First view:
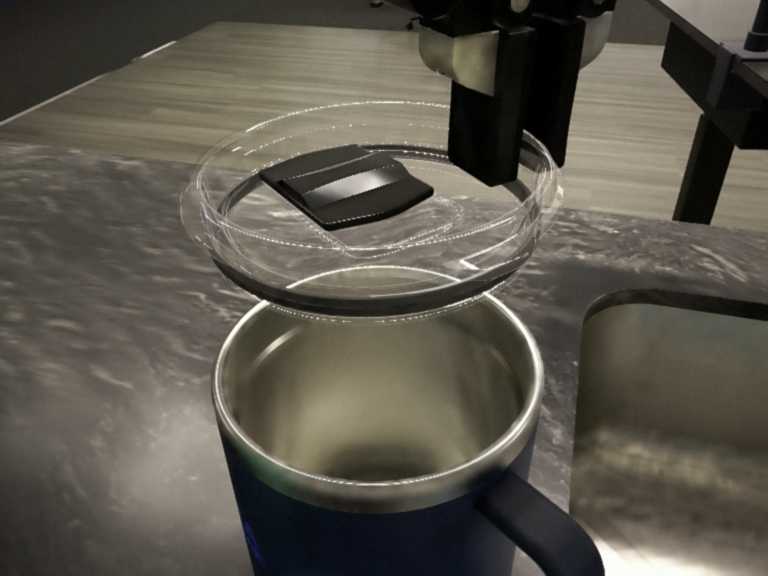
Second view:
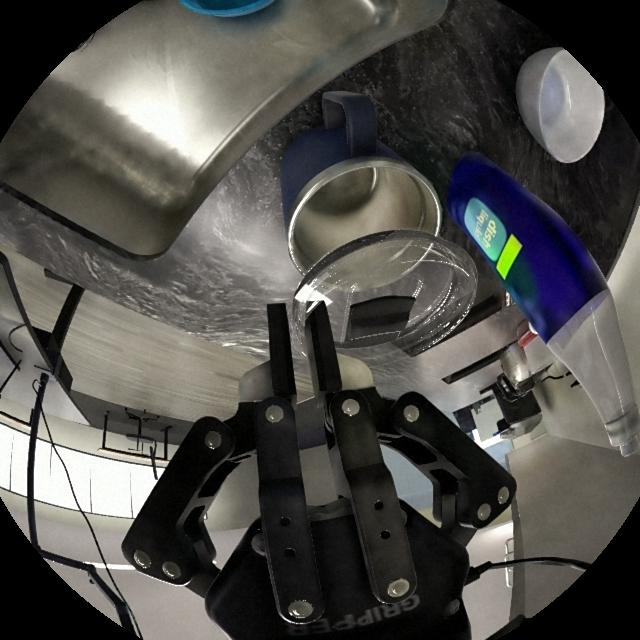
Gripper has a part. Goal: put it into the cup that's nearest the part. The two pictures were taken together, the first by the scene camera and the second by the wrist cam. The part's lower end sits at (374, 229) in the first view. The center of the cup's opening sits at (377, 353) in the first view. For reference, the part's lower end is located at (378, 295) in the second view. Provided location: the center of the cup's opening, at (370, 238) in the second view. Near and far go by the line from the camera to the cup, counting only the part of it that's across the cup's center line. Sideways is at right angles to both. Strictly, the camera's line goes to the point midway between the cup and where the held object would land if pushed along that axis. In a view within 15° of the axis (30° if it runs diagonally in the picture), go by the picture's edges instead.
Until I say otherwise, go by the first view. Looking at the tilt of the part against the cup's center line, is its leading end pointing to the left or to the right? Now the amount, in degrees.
Right, 1 deg
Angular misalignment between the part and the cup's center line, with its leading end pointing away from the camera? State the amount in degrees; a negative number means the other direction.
-1
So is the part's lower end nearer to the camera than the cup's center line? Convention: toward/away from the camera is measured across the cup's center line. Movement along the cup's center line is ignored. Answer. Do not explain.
No
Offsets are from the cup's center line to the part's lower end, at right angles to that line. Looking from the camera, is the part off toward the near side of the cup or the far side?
Far side
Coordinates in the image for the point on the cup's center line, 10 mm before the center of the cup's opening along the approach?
(376, 324)
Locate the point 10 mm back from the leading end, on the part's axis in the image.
(372, 193)
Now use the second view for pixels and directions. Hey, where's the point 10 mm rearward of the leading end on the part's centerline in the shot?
(384, 312)
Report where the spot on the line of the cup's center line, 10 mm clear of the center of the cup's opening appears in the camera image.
(375, 250)
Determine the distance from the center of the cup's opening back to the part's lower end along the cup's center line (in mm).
33.7 mm
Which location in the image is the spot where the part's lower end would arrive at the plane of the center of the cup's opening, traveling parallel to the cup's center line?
(359, 250)
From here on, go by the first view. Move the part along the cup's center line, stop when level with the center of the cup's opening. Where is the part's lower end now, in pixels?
(377, 331)
